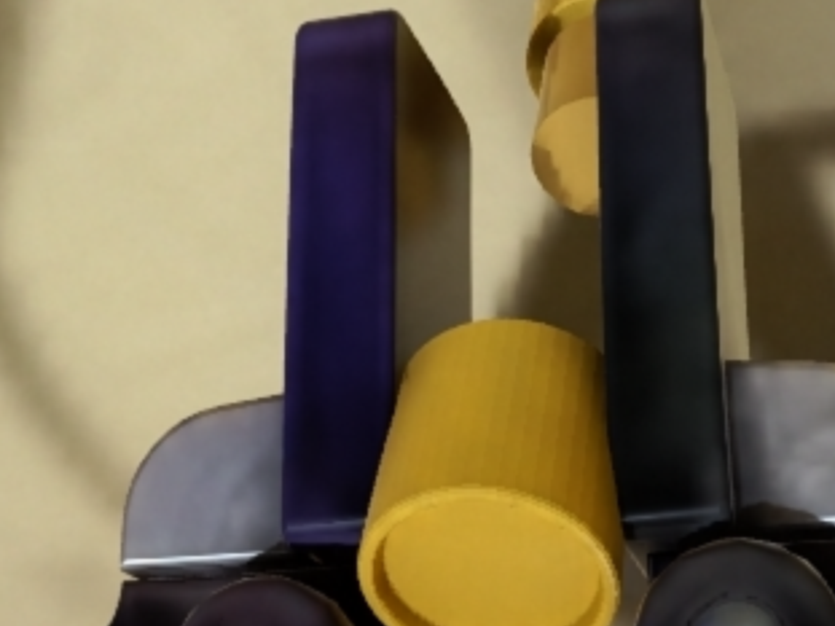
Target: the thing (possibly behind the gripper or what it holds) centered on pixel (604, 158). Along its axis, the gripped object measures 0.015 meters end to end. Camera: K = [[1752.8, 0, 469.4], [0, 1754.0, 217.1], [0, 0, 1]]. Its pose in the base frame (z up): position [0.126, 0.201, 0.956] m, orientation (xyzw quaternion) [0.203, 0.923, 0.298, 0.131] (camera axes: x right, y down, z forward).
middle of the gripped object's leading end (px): [516, 407]
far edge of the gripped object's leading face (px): [507, 491]
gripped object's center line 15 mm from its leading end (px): [487, 583]
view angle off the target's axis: 35 degrees
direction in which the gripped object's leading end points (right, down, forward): [0.13, -0.59, 0.80]
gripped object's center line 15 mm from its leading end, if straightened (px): [490, 586]
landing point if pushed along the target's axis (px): [555, 134]
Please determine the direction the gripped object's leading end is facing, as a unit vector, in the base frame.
[0.00, 0.02, -1.00]
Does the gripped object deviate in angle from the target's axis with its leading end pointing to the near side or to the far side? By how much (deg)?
far side, 1 degree
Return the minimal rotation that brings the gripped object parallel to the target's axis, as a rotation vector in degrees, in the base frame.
[-1, 0, 0]
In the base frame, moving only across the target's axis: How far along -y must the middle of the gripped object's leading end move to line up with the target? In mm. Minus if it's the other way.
-3.5
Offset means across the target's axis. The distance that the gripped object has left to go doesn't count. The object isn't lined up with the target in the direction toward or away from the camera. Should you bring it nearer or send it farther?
Farther
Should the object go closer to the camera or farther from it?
Farther
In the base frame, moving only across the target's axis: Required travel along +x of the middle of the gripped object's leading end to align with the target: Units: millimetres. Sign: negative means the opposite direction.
-2.6
